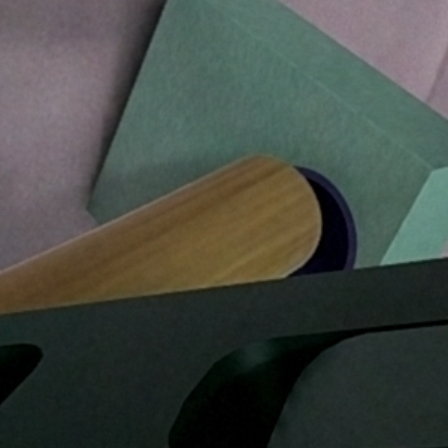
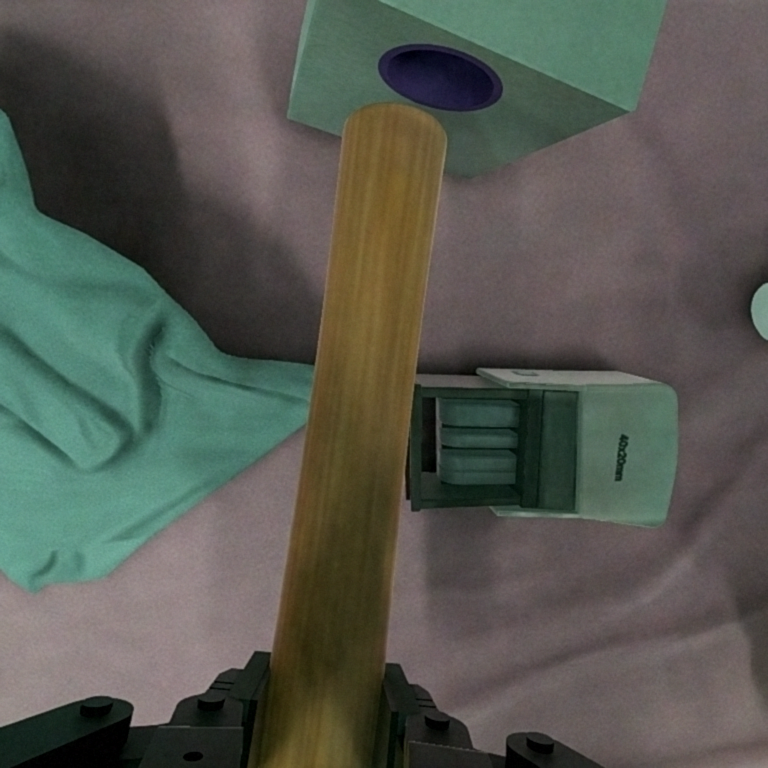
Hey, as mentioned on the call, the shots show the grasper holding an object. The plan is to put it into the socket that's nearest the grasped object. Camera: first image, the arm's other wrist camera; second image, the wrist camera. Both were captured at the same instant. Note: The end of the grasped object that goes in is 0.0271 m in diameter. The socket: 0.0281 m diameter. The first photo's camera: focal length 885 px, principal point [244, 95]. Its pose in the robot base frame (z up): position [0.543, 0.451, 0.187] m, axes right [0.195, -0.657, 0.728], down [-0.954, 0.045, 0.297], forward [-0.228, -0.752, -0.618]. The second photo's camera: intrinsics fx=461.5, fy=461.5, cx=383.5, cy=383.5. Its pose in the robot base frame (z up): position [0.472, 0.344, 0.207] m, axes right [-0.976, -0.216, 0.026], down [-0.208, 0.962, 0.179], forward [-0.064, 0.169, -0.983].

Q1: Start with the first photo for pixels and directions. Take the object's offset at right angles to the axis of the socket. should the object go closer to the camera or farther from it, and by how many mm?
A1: farther from the camera, 5 mm
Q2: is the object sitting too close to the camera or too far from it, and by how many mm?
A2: too close to the camera, 5 mm
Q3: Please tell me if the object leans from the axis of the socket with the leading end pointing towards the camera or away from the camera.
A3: Away
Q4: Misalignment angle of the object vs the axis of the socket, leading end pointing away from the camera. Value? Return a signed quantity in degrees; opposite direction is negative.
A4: 7
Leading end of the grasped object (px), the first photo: [270, 211]
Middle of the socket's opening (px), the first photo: [299, 234]
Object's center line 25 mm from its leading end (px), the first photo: [208, 248]
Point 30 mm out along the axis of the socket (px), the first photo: [213, 258]
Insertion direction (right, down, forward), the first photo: [0.66, -0.04, 0.75]
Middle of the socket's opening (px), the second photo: [439, 81]
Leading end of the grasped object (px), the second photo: [396, 131]
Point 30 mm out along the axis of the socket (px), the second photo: [413, 201]
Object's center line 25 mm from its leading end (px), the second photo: [383, 226]
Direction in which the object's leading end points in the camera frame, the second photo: [0.13, -0.99, 0.02]
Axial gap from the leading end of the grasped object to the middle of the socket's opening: 14 mm
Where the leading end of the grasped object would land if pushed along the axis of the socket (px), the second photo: [408, 72]
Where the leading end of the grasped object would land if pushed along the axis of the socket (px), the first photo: [308, 203]
